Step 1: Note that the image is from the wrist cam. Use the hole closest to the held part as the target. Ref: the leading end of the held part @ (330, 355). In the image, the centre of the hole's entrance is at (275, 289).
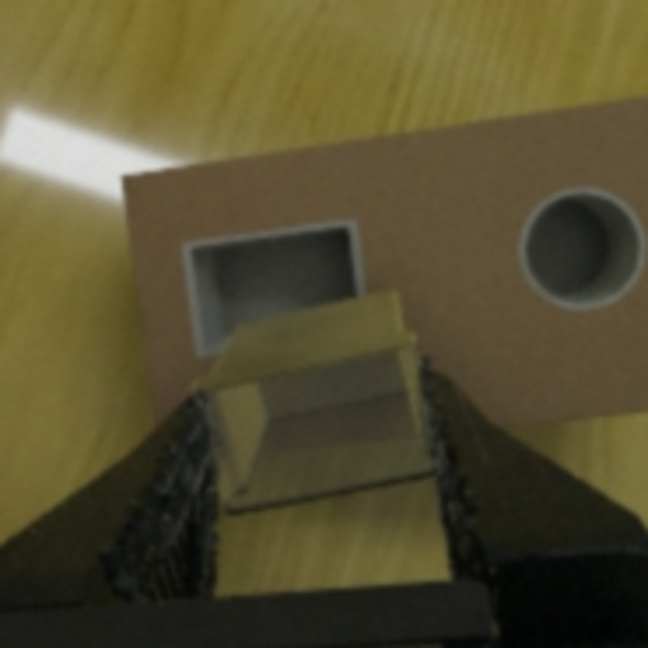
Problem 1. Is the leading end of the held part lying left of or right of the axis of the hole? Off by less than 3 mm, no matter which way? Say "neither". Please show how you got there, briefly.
Leading end at (330, 355), hole at (275, 289)
Gap along the axis ≈ 4.7 mm
Pushed straight in, it lands at (331, 353)
Its miss has a component of 55.7 px right
Scale that way ≈ 3.73 px/mm
Offset = 55.7 / 3.73 = 14.9 mm
Answer: right
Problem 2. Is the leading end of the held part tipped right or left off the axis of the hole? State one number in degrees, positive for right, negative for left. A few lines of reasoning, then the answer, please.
Leading end at (330, 355)
50 mm back along its center line: (319, 421)
If it were straight, that would be at (316, 388)
The difference has a component of 3.4 px right
At about 4.8 px/mm, that's 3.4 / 4.8 = 0.7 mm
Its tail end leans asin(0.7 / 50) = 1° that way, so its leading end points left
Answer: -1
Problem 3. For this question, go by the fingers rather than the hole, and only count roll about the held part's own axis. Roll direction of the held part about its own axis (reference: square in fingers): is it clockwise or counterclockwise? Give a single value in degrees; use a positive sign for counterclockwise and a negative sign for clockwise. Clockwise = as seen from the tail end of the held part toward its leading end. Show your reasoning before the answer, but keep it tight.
Across its leading end, its midline runs from (253, 372) to (408, 338)
Square in the fingers, that would run from (252, 363) to (410, 347)
So it's rolled about 7° counterclockwise
Answer: 7
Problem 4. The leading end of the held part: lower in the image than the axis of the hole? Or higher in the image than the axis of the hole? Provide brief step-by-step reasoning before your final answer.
Leading end at (330, 355), hole at (275, 289)
Gap along the axis ≈ 4.7 mm
Pushed straight in, it lands at (331, 353)
Its miss has a component of 63.4 px down in the image
Scale that way ≈ 3.73 px/mm
Offset = 63.4 / 3.73 = 17.0 mm
Answer: lower
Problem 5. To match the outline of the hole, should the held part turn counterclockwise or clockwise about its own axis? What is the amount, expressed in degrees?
clockwise, 6 degrees
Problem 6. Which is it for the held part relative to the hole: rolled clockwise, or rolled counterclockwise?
counterclockwise
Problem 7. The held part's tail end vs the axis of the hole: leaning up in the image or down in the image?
down
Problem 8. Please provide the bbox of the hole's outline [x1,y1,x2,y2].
[189, 225, 362, 350]
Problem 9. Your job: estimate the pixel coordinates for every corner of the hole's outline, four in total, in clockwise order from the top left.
(189, 247), (348, 225), (362, 331), (204, 350)
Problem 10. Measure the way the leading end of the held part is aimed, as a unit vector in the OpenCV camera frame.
[0.12, -0.17, 0.98]
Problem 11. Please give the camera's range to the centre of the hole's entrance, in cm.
24.8 cm
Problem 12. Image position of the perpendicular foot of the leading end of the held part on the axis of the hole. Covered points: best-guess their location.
(273, 290)
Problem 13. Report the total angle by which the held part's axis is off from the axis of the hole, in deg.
8 degrees
